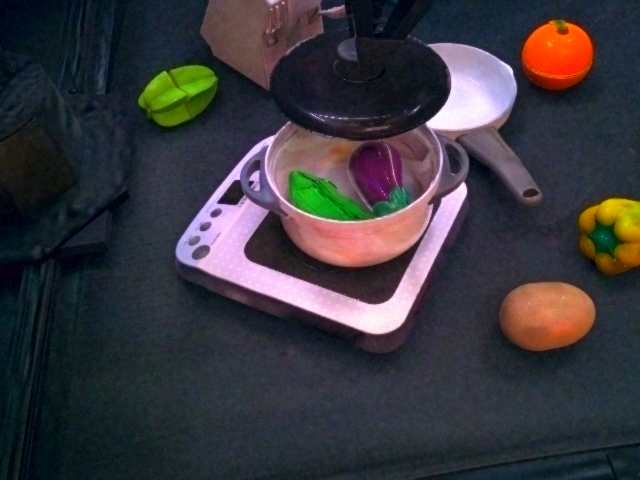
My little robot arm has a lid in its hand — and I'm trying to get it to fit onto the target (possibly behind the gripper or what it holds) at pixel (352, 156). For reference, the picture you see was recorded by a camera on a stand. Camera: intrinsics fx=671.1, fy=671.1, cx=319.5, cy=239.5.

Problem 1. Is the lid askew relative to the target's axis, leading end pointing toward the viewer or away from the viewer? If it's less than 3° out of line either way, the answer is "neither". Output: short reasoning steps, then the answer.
If it were straight, the lid would be seen about 53° from end-on
It's seen about 54° from end-on
Its upper end leans 54 - 53 = 1° away from the viewer, so its leading end points toward the viewer
Answer: neither

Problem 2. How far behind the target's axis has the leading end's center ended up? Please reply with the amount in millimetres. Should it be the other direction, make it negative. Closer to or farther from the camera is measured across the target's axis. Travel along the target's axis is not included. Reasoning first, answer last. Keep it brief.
Leading end at (359, 83), target at (352, 156)
Gap along the axis ≈ 35.7 mm
Pushed straight on, it lands at (361, 126)
Its miss has a component of 29.3 px away from the viewer
Scale that way ≈ 1.01 px/mm
Offset = 29.3 / 1.01 = 29.0 mm
Answer: 29.0

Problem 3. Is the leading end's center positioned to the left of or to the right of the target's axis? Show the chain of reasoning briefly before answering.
Leading end at (359, 83), target at (352, 156)
Gap along the axis ≈ 35.7 mm
Pushed straight on, it lands at (361, 126)
Its miss has a component of 9.6 px to the right
Scale that way ≈ 1.5 px/mm
Offset = 9.6 / 1.5 = 6.4 mm
Answer: Right

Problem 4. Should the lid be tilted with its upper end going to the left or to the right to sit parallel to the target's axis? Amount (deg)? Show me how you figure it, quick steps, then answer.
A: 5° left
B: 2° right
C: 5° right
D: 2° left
Leading end at (359, 83)
10 mm back along its center line: (359, 70)
If it were straight, that would be at (359, 70)
The difference has a component of 0.5 px to the right
At about 1.6 px/mm, that's 0.5 / 1.6 = 0.3 mm
Its upper end leans asin(0.3 / 10) = 2° that way, so its leading end points to the left
Answer: D
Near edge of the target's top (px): (355, 223)
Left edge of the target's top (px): (264, 160)
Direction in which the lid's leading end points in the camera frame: [0.05, 0.66, 0.75]
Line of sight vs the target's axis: 47°
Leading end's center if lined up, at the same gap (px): (350, 113)
